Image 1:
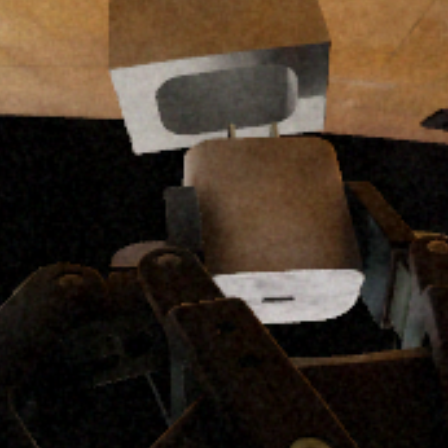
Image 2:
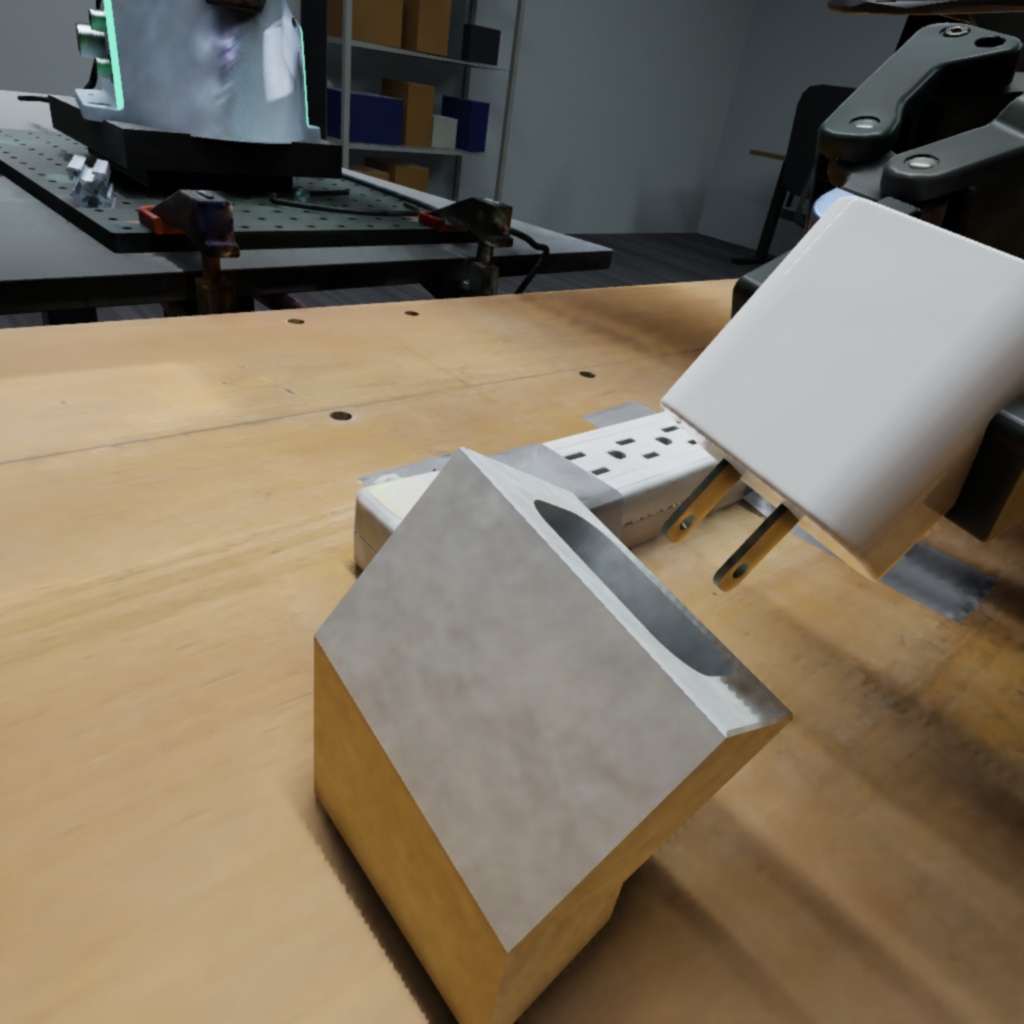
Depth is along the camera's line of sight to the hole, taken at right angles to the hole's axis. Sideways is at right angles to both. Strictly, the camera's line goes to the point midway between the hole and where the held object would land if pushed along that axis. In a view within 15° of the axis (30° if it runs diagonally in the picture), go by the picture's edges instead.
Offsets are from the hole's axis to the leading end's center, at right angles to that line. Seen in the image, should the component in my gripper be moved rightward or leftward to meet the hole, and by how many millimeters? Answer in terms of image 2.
Leftward, 5 mm
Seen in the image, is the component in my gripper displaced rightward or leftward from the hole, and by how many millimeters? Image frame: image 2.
Rightward, 5 mm
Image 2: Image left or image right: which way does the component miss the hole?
Image right
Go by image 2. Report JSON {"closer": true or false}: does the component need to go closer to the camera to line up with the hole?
{"closer": false}
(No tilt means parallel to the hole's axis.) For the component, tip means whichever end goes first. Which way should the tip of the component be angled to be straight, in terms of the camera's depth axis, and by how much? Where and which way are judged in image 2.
Away from the camera, 3.8°
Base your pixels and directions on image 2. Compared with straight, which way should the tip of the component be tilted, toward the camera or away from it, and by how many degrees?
Away from the camera, 3.8°
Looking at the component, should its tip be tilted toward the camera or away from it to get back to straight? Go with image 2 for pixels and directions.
away
